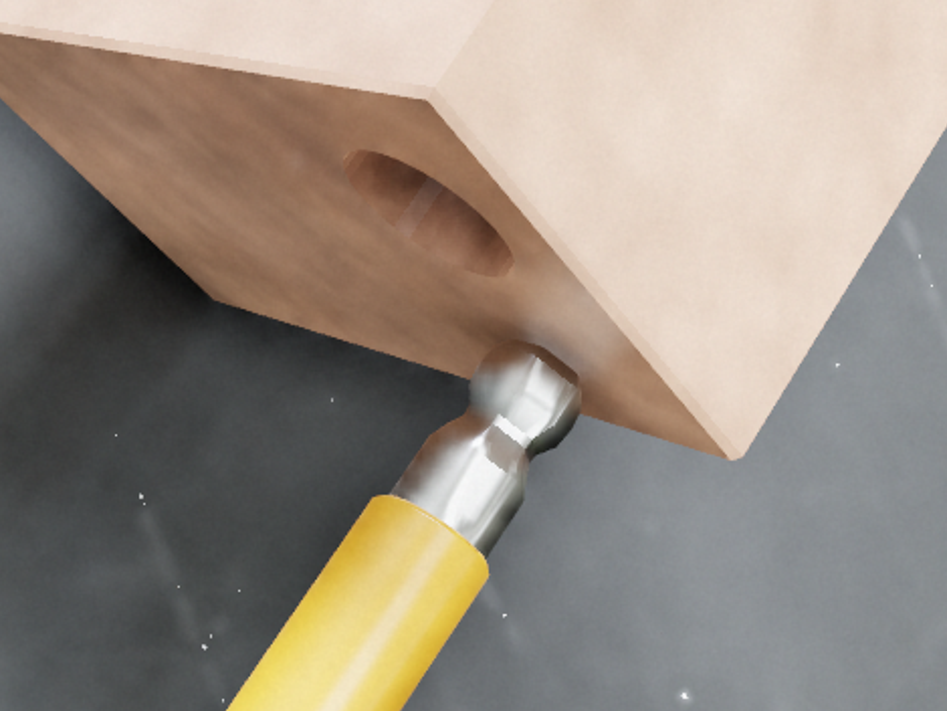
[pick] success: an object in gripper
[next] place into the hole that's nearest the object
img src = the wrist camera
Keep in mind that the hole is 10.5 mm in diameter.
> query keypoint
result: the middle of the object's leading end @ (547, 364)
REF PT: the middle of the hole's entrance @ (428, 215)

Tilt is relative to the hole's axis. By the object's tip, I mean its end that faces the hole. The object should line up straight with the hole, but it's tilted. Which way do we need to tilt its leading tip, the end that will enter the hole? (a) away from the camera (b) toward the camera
b
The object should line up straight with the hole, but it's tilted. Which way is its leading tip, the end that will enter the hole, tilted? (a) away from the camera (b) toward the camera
a
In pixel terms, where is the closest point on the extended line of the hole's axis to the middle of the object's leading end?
(421, 225)
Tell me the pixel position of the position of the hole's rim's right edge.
(513, 271)
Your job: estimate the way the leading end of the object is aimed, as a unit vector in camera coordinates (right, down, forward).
[0.55, -0.80, 0.25]
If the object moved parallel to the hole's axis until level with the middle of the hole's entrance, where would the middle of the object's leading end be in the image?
(553, 354)
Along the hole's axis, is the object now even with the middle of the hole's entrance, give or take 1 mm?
Yes
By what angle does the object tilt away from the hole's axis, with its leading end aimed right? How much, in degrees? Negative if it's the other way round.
1
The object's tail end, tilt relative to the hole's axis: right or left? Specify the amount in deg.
1° left
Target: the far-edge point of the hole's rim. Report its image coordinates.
(415, 243)
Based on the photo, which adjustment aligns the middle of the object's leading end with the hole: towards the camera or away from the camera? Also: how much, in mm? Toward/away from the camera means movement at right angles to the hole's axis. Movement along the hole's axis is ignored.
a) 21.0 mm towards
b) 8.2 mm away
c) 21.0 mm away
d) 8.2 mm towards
d
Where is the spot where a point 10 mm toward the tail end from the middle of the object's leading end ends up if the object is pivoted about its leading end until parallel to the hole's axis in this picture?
(451, 511)
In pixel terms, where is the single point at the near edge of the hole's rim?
(442, 184)
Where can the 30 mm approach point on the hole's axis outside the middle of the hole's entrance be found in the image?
(94, 705)
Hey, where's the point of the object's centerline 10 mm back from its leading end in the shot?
(449, 508)
